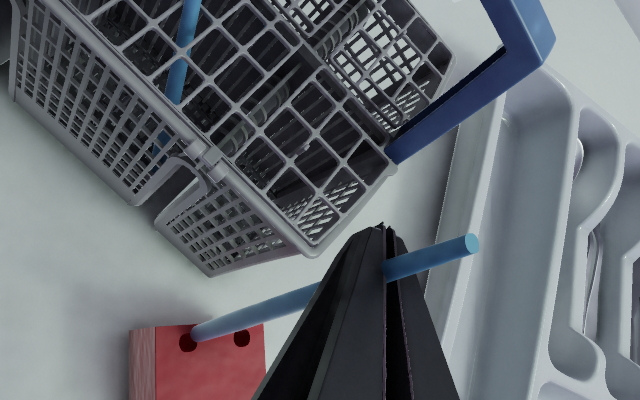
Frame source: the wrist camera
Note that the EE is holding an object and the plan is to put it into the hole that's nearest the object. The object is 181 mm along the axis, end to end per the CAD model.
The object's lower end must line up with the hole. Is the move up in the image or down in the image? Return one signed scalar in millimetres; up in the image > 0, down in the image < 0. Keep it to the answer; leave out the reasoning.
-3.6
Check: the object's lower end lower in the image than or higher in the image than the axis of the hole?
higher
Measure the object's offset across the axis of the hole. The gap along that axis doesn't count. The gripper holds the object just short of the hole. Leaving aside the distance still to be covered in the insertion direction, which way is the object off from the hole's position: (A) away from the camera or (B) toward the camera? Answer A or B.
A
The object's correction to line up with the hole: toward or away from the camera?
Toward
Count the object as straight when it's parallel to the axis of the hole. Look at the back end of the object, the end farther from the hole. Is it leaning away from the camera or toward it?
Toward it
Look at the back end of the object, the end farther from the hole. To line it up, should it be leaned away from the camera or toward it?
Away
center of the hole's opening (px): (188, 342)
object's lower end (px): (198, 333)
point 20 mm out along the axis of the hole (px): (202, 342)
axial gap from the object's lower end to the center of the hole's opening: 4.1 mm
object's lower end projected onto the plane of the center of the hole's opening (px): (195, 334)
